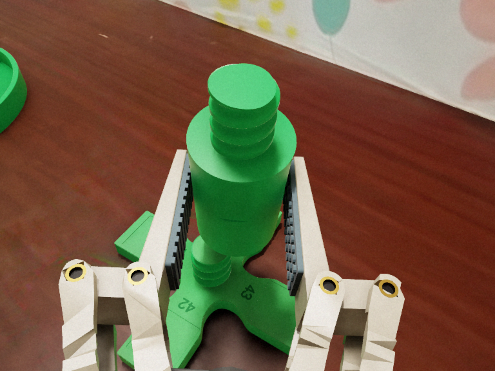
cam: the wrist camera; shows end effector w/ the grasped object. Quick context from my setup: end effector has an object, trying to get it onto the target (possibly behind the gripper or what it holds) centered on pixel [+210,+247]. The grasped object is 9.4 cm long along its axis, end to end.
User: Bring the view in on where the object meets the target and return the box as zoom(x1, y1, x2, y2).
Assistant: zoom(100, 60, 310, 270)
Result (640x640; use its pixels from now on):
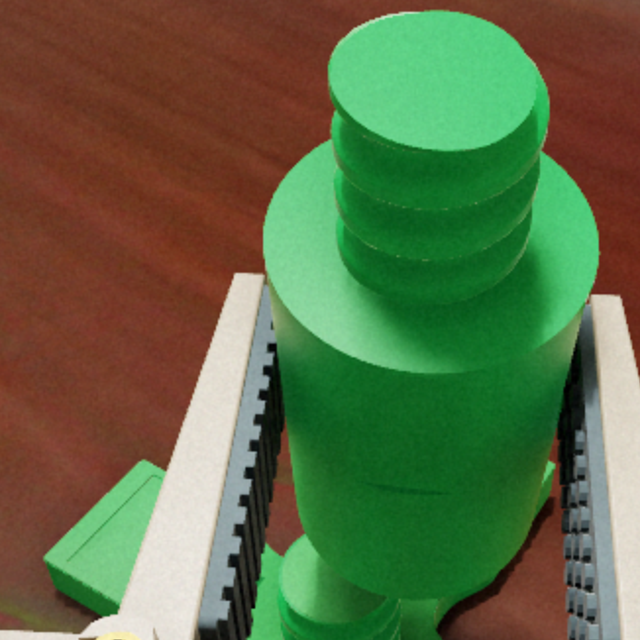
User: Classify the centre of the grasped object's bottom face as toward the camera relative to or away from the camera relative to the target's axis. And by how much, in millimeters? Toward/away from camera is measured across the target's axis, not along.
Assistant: Away, 3.5 mm
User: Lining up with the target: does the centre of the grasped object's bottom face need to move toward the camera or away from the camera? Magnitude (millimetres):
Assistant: Toward, 3.5 mm
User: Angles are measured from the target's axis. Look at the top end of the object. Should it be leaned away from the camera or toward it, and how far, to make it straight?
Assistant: Away from the camera, 9 degrees
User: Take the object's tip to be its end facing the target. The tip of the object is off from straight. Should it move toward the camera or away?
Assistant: toward
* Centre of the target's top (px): x=337, y=572
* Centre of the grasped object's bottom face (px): x=416, y=487
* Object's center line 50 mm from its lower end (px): x=427, y=315
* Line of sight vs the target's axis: 33 deg
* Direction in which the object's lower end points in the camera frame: [-0.05, 0.55, 0.83]
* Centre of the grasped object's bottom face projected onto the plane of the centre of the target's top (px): x=414, y=555
